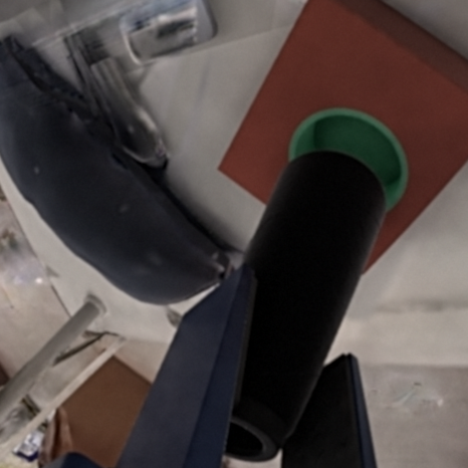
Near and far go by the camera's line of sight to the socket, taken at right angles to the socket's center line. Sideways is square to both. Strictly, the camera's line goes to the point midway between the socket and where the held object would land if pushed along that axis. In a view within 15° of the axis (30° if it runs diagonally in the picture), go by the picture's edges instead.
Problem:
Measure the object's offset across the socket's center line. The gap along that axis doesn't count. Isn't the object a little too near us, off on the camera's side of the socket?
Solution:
No

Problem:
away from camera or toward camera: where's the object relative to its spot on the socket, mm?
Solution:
away from camera, 7.7 mm

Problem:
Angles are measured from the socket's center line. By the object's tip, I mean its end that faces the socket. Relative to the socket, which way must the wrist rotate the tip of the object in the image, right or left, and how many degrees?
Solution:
Right, 7 degrees

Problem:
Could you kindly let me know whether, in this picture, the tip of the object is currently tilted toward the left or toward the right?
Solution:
The tip is tilted toward the left.
